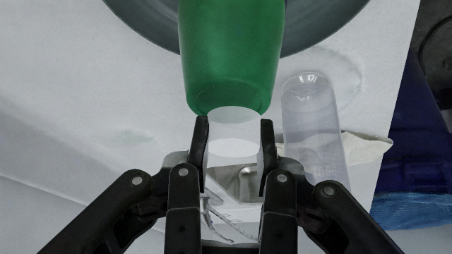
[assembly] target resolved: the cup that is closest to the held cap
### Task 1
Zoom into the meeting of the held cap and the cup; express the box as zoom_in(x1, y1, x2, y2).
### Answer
zoom_in(160, 20, 330, 190)
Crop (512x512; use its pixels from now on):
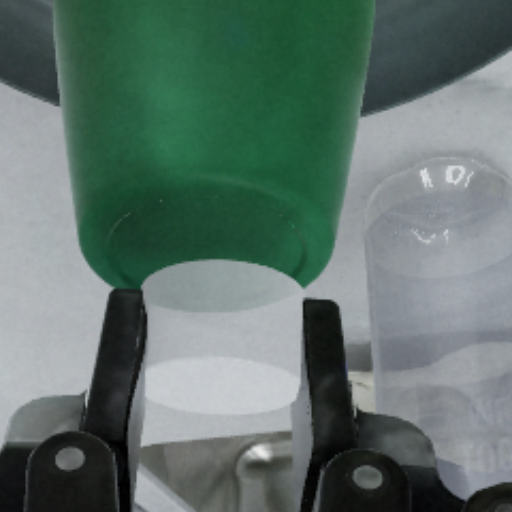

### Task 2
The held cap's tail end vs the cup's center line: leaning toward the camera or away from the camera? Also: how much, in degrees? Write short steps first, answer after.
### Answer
If it were straight, the held cap would be seen about 60° from end-on
It's seen about 65° from end-on
Its tail end leans 65 - 60 = 5° away from the camera, so its leading end points toward the camera
So: Away, 5°

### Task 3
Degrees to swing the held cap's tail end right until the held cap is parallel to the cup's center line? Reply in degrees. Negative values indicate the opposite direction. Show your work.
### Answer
Leading end at [222, 297]
10 mm back along its center line: [220, 348]
If it were straight, that would be at [221, 346]
The difference has a component of 1.2 px left
At about 5.7 px/mm, that's 1.2 / 5.7 = 0.2 mm
Its tail end leans asin(0.2 / 10) = 1° that way, so its leading end points right
So: +1

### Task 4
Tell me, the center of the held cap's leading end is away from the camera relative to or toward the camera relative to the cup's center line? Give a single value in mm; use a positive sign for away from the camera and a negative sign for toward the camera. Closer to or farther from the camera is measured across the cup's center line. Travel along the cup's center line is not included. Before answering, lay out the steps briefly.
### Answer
Leading end at [222, 297], cup at [205, 252]
Gap along the axis ≈ 17.5 mm
Pushed straight on, it lands at [224, 217]
Its miss has a component of 35.1 px toward the camera
Scale that way ≈ 2.86 px/mm
Offset = 35.1 / 2.86 = 12.3 mm
So: -12.3

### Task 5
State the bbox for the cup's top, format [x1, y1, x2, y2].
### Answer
[77, 173, 334, 313]

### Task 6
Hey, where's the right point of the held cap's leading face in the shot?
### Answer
[304, 300]

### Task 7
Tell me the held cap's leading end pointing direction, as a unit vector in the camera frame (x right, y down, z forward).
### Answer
[0.05, -0.92, 0.39]

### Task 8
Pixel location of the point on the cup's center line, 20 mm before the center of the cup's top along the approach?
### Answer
[203, 340]

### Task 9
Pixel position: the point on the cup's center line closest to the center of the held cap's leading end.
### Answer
[203, 328]

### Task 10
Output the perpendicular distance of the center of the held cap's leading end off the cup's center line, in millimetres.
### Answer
12.8 mm
